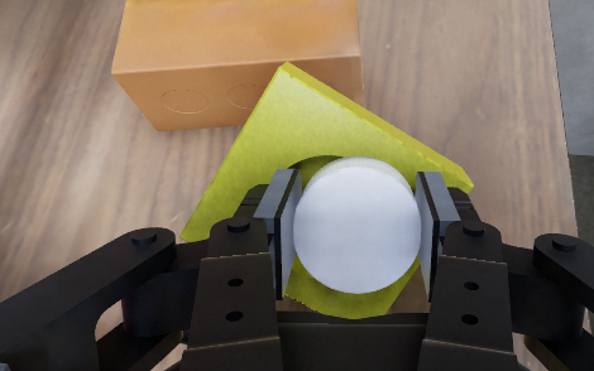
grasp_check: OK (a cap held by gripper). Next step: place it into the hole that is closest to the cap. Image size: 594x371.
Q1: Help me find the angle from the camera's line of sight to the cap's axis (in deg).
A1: 16
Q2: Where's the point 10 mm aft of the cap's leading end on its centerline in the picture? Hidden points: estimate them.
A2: (357, 222)
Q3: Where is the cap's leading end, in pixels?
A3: (357, 213)
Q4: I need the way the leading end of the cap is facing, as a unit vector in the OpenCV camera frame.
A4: [-0.02, -0.11, 0.99]
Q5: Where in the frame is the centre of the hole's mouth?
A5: (328, 219)
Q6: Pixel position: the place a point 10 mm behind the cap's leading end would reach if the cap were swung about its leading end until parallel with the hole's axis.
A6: (358, 226)
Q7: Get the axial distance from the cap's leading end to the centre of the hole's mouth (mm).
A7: 4
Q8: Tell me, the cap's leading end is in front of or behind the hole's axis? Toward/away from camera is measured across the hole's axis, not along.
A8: in front
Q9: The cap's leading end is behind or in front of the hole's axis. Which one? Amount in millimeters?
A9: 4 mm in front
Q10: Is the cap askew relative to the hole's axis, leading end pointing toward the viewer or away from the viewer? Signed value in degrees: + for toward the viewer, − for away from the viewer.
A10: -6
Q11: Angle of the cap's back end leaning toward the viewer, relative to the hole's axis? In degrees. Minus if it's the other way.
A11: 6
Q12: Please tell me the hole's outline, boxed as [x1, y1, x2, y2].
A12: [261, 155, 394, 279]
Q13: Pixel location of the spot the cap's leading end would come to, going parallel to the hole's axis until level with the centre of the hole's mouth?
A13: (357, 208)
